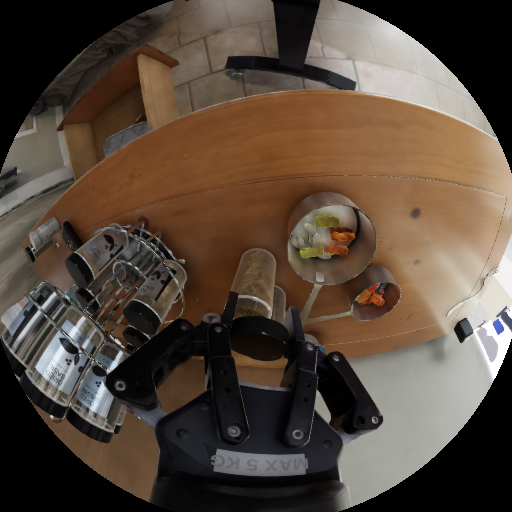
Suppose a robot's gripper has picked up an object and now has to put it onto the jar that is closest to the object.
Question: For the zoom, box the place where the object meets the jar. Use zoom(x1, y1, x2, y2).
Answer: zoom(190, 220, 330, 360)
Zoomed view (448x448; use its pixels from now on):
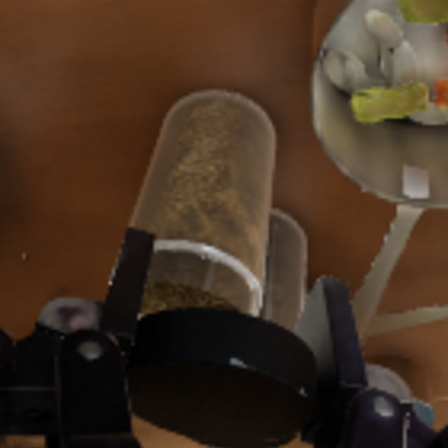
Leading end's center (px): [218, 359]
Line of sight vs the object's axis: 62 degrees
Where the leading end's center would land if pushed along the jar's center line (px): [232, 268]

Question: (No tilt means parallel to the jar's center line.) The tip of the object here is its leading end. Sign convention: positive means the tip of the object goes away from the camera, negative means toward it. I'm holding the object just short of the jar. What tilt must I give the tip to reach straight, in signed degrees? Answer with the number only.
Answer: 4

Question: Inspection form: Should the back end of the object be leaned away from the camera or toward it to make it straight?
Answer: The back end should be leaned 4° toward the camera.
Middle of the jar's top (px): [184, 298]
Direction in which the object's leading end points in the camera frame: [0.15, -0.61, 0.77]
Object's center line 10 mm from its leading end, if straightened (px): [212, 397]
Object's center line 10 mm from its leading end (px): [212, 398]

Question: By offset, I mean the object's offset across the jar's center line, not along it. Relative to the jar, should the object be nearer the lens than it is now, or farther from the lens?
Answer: Farther

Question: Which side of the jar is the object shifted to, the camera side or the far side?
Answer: The camera side, 16 mm.
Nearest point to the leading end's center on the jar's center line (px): [166, 384]
